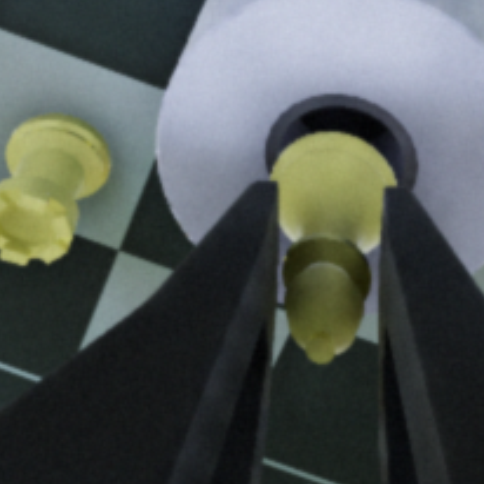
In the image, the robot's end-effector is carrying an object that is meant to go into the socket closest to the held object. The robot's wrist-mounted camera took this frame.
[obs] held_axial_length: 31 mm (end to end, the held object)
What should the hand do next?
Swing the object's rear end 6 degrees to the far side, pivoting on its leading end. Move the object 0.7 mm right. Then push it straight in.
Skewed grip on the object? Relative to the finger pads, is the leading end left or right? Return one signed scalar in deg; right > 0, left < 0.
0
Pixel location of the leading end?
(333, 188)
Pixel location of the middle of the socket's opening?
(341, 161)
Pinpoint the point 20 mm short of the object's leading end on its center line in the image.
(330, 276)
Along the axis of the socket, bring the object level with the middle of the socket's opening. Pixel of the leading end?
(336, 159)
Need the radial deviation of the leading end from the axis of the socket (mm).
0.7
